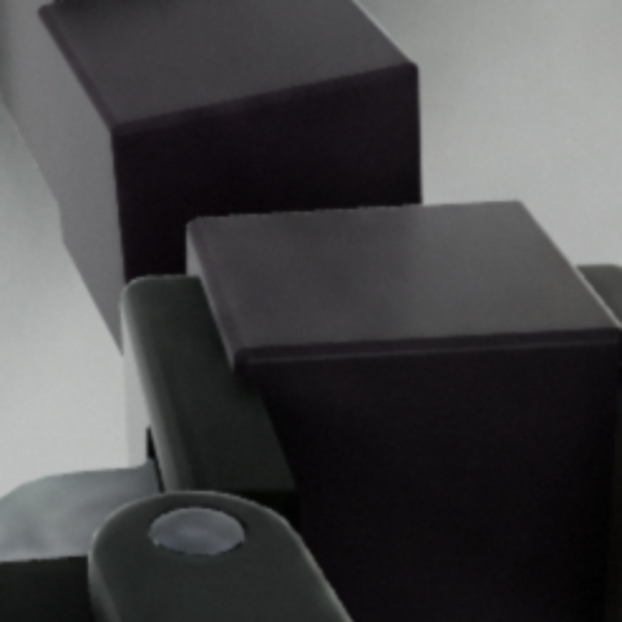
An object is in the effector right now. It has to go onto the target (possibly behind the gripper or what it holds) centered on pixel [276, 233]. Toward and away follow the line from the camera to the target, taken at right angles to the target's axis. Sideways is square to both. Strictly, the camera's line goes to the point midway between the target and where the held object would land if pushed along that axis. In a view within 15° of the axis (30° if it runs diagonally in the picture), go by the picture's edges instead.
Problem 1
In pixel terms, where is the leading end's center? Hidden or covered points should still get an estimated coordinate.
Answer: [352, 359]

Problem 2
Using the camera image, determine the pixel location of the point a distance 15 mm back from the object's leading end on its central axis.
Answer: [395, 445]

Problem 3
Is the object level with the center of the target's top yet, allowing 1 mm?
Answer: No

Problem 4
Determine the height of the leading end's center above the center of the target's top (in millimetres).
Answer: 13.7

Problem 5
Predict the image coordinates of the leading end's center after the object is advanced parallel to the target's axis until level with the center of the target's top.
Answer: [291, 270]

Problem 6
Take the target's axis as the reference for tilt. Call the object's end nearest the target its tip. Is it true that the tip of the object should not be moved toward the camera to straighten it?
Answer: No

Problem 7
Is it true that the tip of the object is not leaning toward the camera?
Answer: Yes

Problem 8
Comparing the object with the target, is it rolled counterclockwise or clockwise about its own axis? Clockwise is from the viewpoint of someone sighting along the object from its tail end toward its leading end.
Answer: Clockwise

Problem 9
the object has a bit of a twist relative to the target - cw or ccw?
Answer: cw

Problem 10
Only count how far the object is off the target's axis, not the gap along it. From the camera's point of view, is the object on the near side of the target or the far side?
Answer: The far side.

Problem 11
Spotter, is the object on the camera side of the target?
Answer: No

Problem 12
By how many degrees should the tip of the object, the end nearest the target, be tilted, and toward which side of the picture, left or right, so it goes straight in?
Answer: 3.8° to the left

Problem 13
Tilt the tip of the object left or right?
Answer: Left

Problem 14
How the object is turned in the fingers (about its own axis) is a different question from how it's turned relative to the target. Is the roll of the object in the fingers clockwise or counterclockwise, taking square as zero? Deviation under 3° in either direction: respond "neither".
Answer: neither

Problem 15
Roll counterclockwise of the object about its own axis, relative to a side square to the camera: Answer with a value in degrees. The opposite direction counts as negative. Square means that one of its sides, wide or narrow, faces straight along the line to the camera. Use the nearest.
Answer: -23.6
